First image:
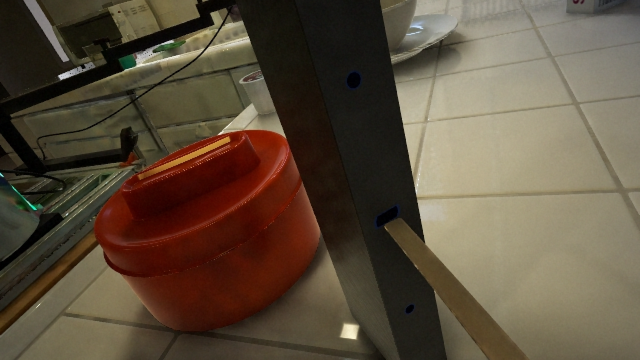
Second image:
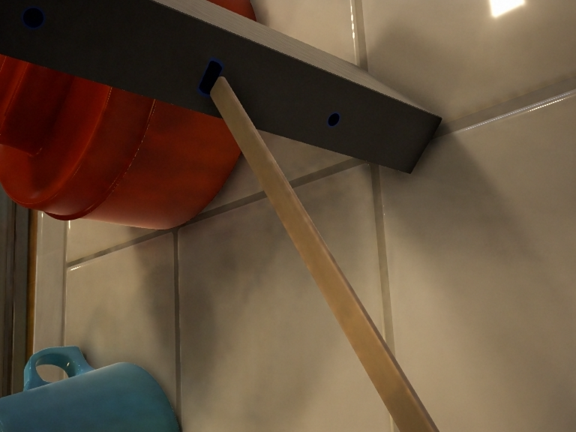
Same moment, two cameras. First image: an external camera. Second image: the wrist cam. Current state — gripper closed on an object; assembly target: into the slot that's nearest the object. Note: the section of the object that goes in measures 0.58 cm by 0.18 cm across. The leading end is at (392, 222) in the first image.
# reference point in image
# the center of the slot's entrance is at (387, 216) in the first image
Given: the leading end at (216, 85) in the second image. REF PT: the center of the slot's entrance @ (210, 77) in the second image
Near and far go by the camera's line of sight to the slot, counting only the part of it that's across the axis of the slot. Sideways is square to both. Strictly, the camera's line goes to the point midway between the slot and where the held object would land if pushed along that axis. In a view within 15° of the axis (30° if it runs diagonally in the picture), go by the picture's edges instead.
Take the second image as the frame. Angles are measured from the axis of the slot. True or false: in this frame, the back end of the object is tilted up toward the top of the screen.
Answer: False
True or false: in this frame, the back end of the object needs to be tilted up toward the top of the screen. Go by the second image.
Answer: True
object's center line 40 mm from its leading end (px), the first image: (480, 334)
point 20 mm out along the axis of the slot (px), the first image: (436, 252)
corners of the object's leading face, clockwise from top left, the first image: (383, 224), (400, 216), (401, 220), (384, 228)
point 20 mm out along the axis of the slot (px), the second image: (255, 115)
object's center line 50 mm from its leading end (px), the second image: (310, 245)
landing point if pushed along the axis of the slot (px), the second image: (210, 79)
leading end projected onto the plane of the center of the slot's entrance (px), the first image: (386, 217)
